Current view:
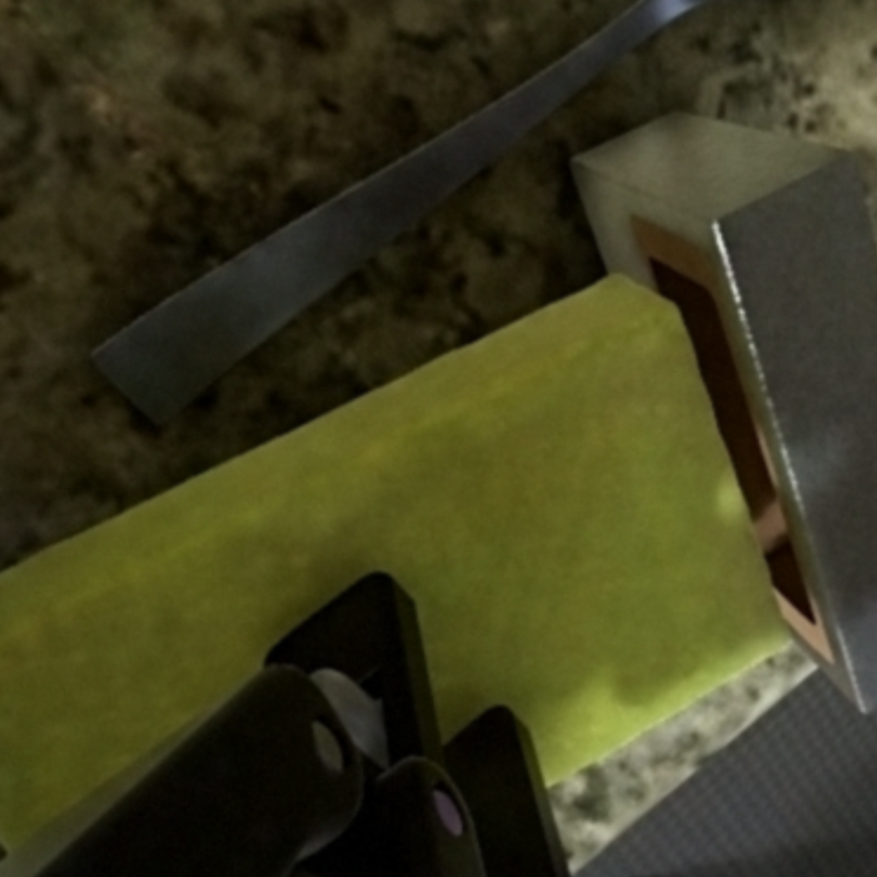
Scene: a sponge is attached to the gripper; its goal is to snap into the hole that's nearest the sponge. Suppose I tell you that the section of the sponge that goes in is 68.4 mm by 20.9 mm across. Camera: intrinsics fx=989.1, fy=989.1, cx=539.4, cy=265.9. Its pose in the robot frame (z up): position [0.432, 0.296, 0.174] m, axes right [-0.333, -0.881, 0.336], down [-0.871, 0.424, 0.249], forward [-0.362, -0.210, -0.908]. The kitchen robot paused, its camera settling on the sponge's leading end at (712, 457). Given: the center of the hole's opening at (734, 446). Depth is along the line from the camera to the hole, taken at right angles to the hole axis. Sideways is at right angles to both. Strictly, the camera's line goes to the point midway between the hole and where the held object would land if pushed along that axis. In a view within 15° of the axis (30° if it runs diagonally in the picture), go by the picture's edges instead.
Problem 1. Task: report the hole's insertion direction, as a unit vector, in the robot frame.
[0.00, -1.00, 0.00]
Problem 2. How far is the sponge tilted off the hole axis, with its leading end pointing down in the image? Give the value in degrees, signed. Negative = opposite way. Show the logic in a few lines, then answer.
Leading end at (712, 457)
50 mm back along its center line: (445, 603)
If it were straight, that would be at (445, 605)
The difference has a component of 1.4 px up in the image
At about 6.54 px/mm, that's 1.4 / 6.54 = 0.2 mm
Its rear end leans asin(0.2 / 50) = 0° that way
Final answer: 0
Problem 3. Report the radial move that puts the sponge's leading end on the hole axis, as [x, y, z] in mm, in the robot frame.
[-2.3, 0.0, -3.1]
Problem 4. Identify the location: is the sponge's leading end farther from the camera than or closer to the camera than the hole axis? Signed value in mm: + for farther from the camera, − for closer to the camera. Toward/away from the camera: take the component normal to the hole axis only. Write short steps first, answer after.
Leading end at (712, 457), hole at (734, 446)
Gap along the axis ≈ 5.5 mm
Pushed straight in, it lands at (740, 442)
Its miss has a component of 6.8 px closer to the camera
Scale that way ≈ 1.75 px/mm
Offset = 6.8 / 1.75 = 3.9 mm
Final answer: -3.9
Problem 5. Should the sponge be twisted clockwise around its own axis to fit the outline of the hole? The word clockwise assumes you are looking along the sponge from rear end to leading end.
yes
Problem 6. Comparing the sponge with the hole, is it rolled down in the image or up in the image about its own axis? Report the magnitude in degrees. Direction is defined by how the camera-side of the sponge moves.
up, 3°
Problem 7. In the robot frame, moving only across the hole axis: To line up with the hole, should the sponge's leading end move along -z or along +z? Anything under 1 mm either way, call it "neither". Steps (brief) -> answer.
Move down in the image ≈ 0.0 mm, along [-0.81, 0.00, 0.59]
Move farther from the camera ≈ 3.9 mm, along [-0.59, 0.00, -0.81]
z: 0.0 × 0.59 + 3.9 × -0.81 = -3.2 mm
Final answer: -z
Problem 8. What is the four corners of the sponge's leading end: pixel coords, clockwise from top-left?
(625, 269), (681, 298), (799, 643), (737, 582)
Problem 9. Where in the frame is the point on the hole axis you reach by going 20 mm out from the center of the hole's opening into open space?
(635, 500)
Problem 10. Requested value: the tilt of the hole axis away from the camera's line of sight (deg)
73°
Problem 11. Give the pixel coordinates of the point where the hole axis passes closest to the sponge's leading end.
(707, 460)
